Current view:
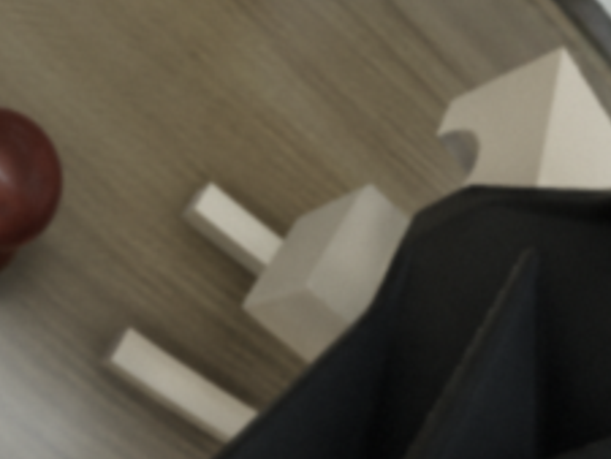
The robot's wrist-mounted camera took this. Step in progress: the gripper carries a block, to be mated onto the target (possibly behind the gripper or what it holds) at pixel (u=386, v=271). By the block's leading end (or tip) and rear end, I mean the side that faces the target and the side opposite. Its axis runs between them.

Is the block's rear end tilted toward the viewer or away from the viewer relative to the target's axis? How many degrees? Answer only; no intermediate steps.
12° away

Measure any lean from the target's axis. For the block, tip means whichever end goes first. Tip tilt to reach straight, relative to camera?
12° away from the camera.

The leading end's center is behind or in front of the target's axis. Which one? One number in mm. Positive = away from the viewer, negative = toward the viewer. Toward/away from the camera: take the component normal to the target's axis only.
2.2

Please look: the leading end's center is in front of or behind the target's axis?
behind

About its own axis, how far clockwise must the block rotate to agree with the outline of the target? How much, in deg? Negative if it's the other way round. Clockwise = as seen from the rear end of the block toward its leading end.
-1

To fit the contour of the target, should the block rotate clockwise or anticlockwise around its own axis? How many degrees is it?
1° anticlockwise

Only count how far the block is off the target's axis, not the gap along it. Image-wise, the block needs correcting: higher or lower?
Lower

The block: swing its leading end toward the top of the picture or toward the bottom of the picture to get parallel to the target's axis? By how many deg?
1° up
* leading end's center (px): (458, 239)
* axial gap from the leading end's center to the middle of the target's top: 21.0 mm
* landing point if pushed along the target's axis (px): (391, 262)
